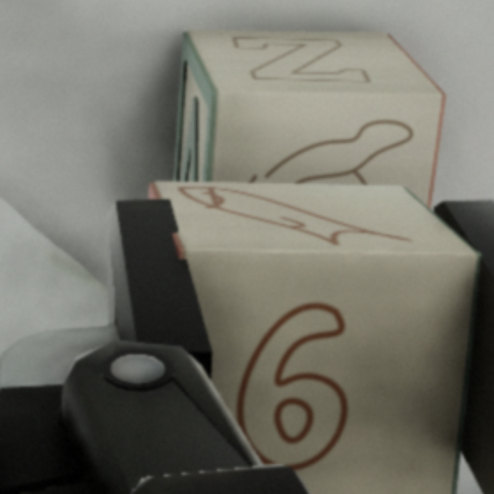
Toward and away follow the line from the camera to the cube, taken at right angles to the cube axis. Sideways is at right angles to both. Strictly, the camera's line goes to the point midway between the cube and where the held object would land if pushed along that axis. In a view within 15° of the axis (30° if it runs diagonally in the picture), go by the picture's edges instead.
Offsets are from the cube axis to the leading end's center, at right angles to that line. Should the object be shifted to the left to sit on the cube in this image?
No

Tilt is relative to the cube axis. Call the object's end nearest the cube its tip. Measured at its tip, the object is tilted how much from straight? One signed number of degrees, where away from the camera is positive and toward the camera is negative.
+7°

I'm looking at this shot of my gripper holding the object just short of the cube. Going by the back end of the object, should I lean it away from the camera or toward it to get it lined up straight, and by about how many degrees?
Away from the camera, 7°

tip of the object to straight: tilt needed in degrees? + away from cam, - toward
-7°
